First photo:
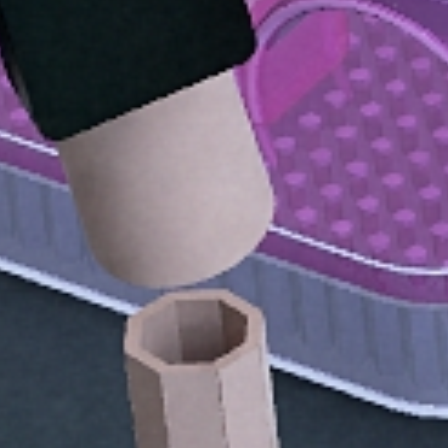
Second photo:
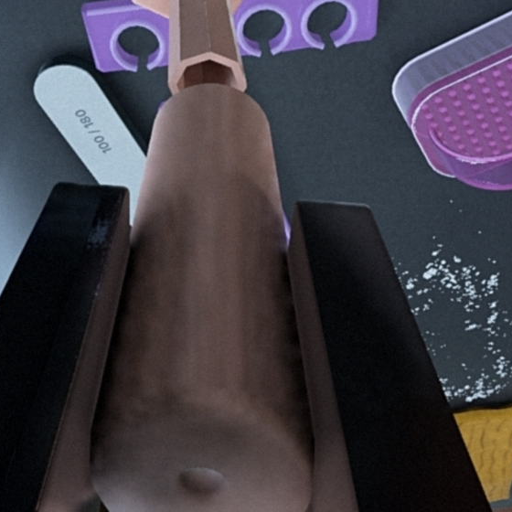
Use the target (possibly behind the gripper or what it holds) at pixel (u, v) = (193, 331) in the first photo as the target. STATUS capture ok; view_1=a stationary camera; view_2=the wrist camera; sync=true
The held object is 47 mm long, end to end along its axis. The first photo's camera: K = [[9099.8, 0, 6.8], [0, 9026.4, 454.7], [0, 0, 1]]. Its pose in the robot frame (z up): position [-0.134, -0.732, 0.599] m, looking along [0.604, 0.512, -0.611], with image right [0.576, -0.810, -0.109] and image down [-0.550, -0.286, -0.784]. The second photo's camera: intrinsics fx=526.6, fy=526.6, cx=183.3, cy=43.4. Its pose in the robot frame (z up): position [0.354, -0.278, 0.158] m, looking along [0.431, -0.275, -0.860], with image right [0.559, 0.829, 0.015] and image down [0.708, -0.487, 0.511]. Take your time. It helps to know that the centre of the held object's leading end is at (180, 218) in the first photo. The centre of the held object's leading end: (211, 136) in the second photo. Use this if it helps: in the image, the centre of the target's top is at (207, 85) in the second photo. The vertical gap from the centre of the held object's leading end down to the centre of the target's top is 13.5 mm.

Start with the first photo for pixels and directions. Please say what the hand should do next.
Swing the held object's tail end 8° right and 7° away from the camera, pivoting on its leading end. Then push it straight on.

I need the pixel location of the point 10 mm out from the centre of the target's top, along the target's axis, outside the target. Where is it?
(183, 247)

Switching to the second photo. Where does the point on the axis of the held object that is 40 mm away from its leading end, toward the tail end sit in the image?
(203, 387)

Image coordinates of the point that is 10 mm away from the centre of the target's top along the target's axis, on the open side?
(210, 121)

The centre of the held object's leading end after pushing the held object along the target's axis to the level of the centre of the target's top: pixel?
(206, 85)

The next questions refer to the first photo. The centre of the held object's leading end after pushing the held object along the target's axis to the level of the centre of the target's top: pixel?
(194, 332)

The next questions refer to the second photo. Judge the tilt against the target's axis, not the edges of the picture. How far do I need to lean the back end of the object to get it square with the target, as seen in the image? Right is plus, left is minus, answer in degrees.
3°
